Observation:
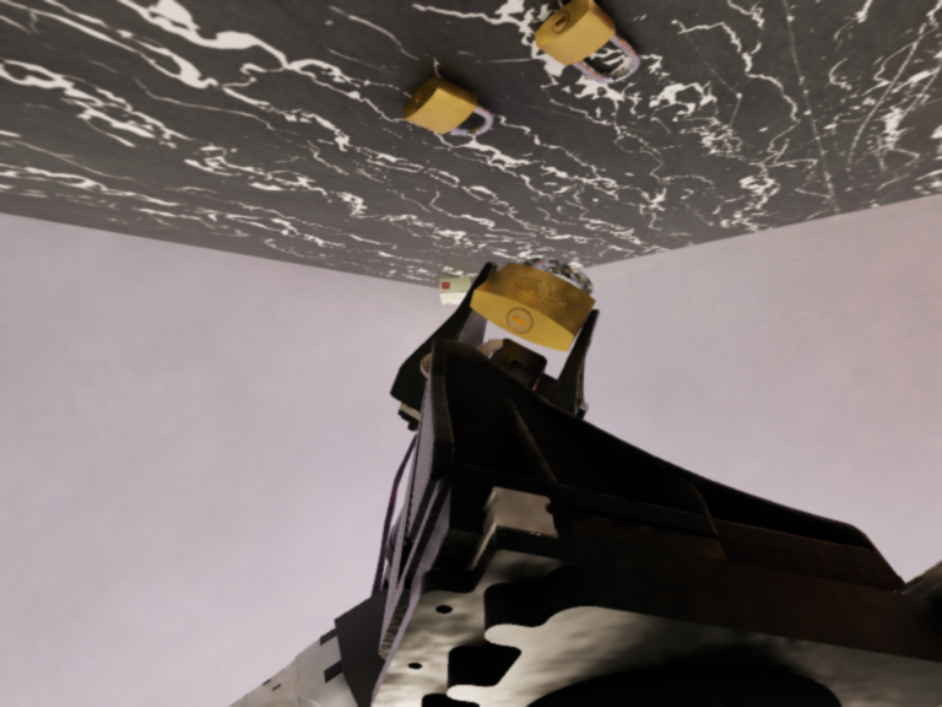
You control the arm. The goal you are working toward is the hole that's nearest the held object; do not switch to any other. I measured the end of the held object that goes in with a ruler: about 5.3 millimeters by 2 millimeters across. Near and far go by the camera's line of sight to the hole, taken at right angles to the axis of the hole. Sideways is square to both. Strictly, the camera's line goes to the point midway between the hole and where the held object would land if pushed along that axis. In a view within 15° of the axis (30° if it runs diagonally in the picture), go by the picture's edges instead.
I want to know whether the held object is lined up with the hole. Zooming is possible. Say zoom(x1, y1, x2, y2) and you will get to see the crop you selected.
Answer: zoom(420, 260, 550, 390)
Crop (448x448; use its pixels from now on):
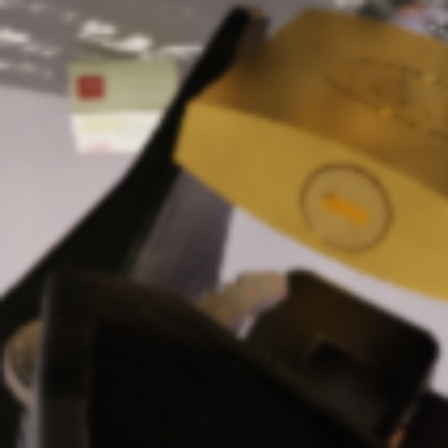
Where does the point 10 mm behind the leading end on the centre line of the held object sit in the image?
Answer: (232, 306)
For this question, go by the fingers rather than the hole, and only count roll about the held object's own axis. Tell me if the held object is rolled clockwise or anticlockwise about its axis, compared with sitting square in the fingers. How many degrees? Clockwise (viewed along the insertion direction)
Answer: Unclear from this view: probably between 13 degrees clockwise and 14 degrees anticlockwise. A closer look or another angle would help.
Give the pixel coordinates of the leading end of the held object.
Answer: (280, 279)
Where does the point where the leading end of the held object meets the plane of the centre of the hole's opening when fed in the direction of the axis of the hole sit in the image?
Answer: (352, 200)
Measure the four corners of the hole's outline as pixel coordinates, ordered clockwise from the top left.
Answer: (325, 190), (370, 211), (365, 227), (319, 206)
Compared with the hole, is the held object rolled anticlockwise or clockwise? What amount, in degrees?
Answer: Unclear from this view: probably between 3 degrees anticlockwise and 31 degrees anticlockwise. I'd look again from closer, or from another side.
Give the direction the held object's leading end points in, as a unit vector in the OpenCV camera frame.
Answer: [0.56, -0.31, 0.77]
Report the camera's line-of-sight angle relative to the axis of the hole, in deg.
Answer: 33
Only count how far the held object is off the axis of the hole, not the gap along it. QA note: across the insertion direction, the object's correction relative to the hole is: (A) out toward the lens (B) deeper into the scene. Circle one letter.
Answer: B
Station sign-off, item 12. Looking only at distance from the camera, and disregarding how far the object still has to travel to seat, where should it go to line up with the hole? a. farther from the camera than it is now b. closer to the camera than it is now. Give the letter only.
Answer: a
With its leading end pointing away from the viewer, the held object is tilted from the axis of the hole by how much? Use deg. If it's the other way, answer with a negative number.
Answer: 2
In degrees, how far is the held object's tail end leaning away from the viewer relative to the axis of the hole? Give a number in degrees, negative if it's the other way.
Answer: -2
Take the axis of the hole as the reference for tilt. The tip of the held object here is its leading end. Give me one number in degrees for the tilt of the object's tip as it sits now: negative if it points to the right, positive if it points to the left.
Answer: -11°
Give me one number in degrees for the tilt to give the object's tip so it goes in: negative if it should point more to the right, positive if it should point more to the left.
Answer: +11°
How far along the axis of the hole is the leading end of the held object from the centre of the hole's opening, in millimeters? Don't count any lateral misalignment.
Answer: 22 mm
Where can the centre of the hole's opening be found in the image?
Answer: (345, 208)
